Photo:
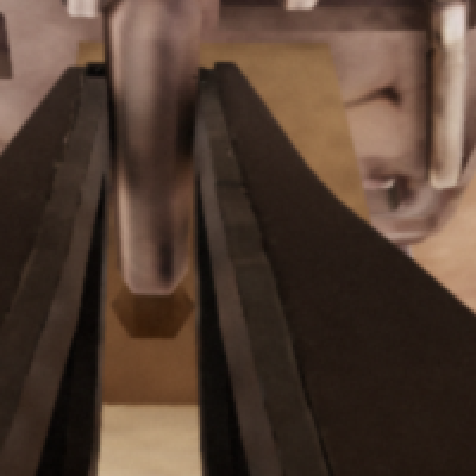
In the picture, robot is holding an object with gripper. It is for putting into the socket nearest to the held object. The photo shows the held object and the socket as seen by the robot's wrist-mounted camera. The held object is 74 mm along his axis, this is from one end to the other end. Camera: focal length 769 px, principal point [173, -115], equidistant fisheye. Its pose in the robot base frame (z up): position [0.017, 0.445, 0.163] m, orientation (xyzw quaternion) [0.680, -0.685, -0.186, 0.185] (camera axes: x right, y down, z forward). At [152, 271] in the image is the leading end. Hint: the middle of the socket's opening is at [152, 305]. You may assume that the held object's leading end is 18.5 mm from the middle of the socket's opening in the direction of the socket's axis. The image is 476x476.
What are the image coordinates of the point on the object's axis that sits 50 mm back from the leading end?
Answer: [151, 36]
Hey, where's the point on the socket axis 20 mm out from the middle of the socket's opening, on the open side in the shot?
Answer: [153, 248]
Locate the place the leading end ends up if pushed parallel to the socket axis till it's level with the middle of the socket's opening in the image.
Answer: [152, 321]
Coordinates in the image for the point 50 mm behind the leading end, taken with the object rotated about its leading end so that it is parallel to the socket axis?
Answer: [153, 44]
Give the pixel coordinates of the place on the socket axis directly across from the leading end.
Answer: [153, 253]
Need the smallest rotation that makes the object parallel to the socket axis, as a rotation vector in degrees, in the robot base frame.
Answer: [0, -2, 0]
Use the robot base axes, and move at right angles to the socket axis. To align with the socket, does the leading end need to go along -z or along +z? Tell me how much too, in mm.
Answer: -z, 3.4 mm
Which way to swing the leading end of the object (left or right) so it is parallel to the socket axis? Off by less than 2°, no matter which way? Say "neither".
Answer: neither
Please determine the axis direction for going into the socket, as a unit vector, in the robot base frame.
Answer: [-1.00, 0.03, 0.00]
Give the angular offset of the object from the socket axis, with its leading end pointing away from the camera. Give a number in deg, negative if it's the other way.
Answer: -1.7
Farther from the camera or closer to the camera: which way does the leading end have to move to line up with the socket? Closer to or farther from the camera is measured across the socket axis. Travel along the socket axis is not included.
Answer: farther
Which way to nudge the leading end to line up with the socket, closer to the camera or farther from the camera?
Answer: farther
